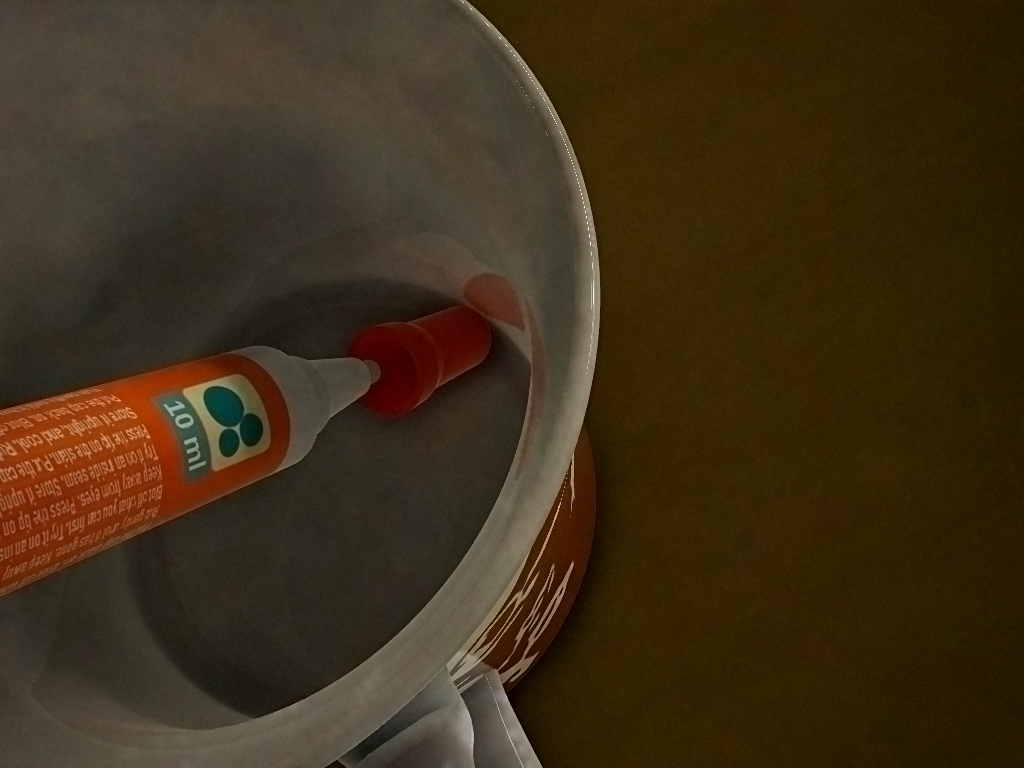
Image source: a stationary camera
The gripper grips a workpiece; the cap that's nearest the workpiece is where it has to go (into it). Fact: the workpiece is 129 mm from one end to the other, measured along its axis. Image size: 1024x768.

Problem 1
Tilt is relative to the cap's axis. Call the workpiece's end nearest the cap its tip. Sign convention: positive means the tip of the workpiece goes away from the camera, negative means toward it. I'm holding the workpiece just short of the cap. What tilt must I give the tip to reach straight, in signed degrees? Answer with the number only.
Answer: -2
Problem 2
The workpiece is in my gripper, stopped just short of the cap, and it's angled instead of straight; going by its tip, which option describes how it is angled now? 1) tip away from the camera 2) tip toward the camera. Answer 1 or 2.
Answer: 1
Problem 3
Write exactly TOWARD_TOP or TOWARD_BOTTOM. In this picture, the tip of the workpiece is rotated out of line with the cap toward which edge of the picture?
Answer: TOWARD_BOTTOM
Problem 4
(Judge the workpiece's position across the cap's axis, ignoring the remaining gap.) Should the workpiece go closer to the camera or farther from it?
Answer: Farther
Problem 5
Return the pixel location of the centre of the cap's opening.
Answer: (383, 372)
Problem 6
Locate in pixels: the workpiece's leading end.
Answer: (373, 370)
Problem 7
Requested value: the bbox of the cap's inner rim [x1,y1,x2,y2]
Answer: [351, 334, 416, 409]
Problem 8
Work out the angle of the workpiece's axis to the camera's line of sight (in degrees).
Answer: 36
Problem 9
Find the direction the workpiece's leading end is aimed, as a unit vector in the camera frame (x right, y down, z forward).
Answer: [0.42, -0.21, 0.88]
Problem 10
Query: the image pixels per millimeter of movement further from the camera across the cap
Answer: 4.9
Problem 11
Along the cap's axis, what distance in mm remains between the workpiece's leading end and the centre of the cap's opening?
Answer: 4.4 mm
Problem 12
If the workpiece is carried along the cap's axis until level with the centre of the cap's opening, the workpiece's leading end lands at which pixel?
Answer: (389, 363)
